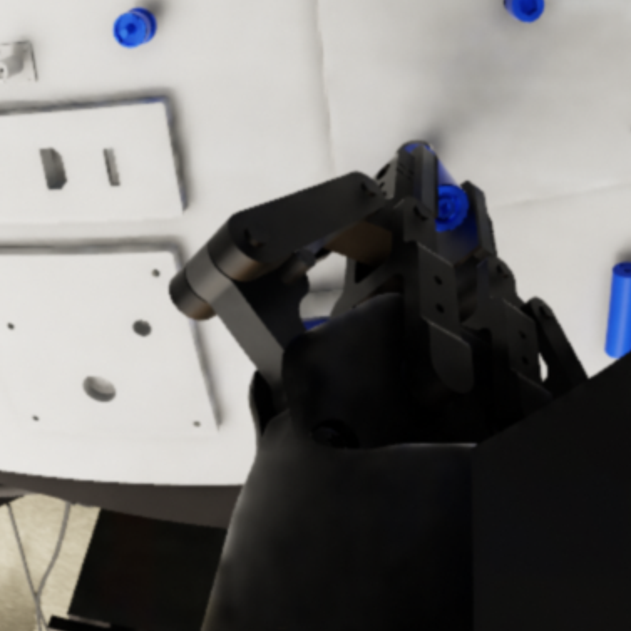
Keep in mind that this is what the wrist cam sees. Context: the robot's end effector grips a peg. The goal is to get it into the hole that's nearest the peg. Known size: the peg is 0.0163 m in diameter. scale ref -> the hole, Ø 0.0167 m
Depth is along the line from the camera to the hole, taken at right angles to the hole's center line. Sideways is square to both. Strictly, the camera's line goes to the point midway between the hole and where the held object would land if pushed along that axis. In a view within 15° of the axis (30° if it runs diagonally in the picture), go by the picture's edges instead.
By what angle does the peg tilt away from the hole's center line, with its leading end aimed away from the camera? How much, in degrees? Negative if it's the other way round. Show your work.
If it were straight, the peg would be seen about 22° from end-on
It's seen about 21° from end-on
Its back end leans 22 - 21 = 1° toward the camera, so its leading end points away from the camera
Final answer: 1
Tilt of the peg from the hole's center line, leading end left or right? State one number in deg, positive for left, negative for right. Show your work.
Leading end at (415, 163)
30 mm back along its center line: (432, 188)
If it were straight, that would be at (429, 192)
The difference has a component of 3.9 px right
At about 2.91 px/mm, that's 3.9 / 2.91 = 1.3 mm
Its back end leans asin(1.3 / 30) = 2° that way, so its leading end points left
Final answer: 2
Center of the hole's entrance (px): (415, 160)
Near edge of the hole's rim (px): (406, 142)
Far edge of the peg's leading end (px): (423, 180)
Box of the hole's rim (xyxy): [394, 140, 436, 180]
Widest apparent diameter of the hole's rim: 43 px
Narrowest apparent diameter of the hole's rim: 39 px
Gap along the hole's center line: 2.1 mm
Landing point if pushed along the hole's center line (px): (414, 161)
